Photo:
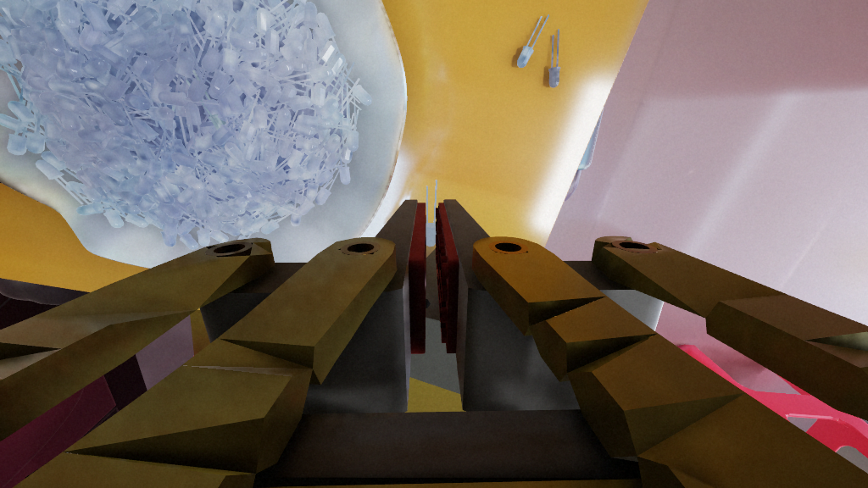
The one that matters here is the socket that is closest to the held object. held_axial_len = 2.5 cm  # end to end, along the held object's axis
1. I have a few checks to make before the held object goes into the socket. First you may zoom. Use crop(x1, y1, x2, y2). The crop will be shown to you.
crop(310, 110, 560, 360)
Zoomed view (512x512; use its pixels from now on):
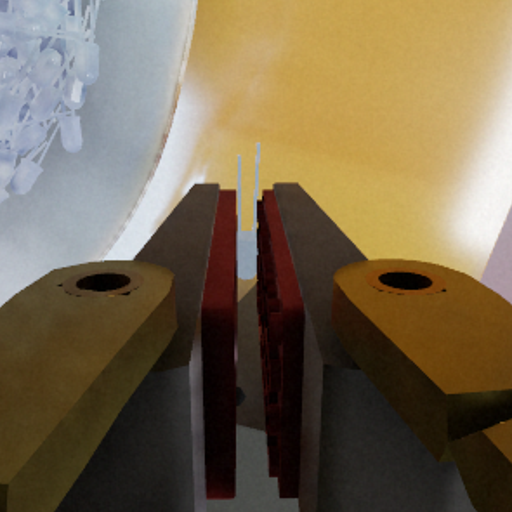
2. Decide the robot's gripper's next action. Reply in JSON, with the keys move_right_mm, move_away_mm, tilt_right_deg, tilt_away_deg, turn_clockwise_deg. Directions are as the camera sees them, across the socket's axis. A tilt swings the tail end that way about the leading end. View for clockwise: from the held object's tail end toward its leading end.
{"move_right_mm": -3.9, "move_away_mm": 4.8, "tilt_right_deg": -1, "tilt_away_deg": 1, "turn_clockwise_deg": 0}
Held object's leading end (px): (245, 278)
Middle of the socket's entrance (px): (224, 396)
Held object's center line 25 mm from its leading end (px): (249, 144)
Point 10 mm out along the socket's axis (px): (224, 355)
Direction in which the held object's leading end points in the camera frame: [-0.03, 0.92, 0.40]
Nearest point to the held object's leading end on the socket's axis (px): (225, 268)
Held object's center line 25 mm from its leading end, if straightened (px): (248, 143)
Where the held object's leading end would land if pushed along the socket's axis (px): (242, 409)
